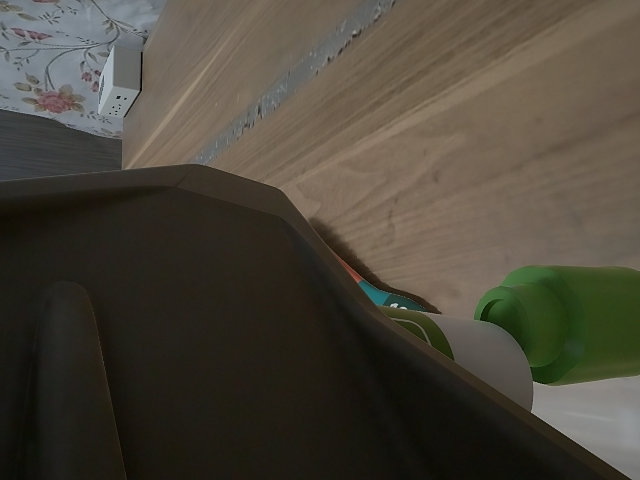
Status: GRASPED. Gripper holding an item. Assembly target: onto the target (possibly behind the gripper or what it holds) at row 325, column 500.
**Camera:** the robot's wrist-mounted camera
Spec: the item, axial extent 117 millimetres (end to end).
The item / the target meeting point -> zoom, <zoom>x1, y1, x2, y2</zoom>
<zoom>340, 180, 640, 480</zoom>
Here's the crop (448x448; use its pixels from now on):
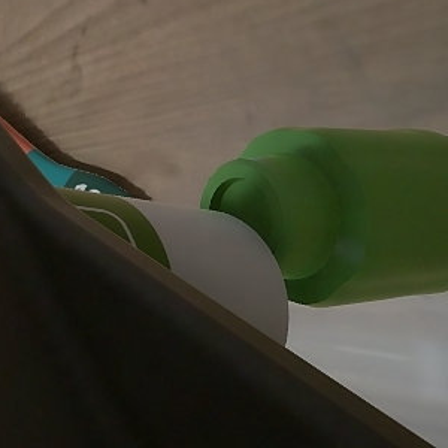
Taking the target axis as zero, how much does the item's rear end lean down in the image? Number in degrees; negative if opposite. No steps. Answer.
-6
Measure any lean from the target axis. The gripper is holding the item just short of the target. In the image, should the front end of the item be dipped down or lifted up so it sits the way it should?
up
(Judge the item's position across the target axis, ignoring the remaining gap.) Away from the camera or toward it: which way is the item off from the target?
away
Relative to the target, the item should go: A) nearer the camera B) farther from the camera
A
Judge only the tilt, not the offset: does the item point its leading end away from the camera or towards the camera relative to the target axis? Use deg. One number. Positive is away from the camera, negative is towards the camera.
4
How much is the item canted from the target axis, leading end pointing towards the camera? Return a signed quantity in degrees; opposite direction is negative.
-4
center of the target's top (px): (238, 217)
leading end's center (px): (208, 307)
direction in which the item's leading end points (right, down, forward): [0.82, 0.18, 0.54]
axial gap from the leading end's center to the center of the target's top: 2 mm
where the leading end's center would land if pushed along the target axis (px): (223, 305)
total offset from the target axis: 8 mm
